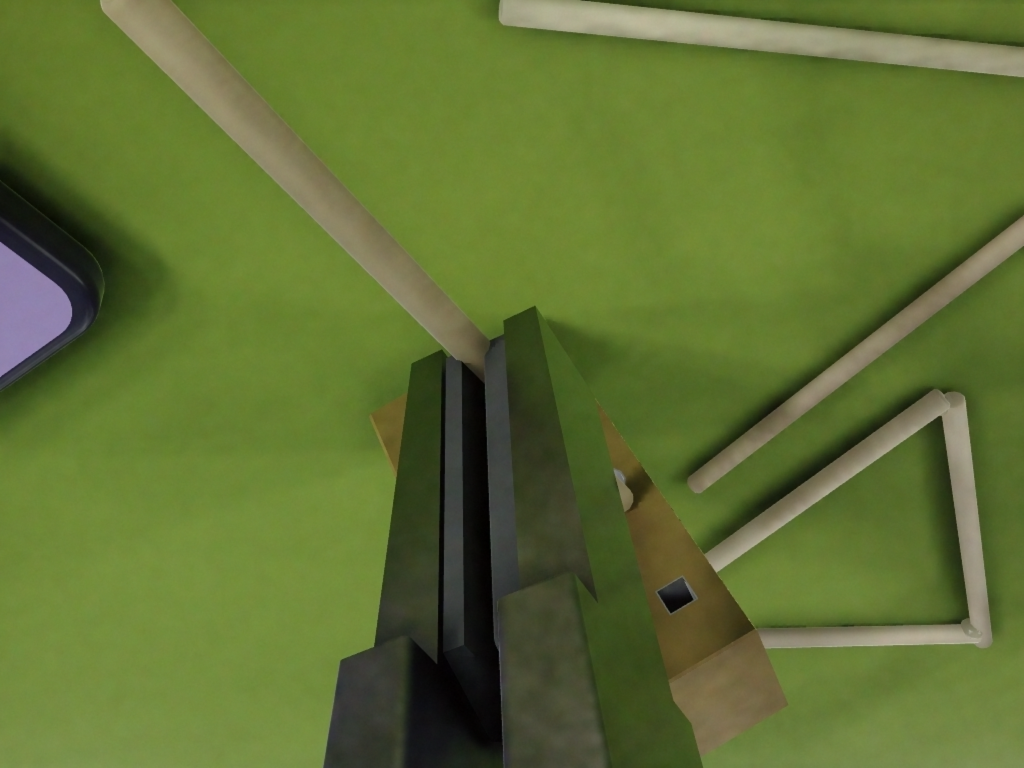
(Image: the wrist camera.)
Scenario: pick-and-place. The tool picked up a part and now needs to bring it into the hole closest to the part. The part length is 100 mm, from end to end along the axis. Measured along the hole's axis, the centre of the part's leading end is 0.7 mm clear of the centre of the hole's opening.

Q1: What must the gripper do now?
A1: Tilt the part's back end 9° to the right and 9° further from the camera, pivoting on its leading end. Move the part 0.9 mm to the left and 4.7 mm further from the camera. Then slide it straight in.
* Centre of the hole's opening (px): (605, 484)
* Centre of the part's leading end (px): (621, 501)
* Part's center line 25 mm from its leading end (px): (548, 427)
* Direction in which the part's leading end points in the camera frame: [0.44, 0.46, 0.77]
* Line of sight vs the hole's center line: 40°
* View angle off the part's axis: 31°
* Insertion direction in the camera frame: [0.36, 0.64, 0.68]
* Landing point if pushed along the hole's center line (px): (622, 504)
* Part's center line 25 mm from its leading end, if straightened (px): (564, 392)
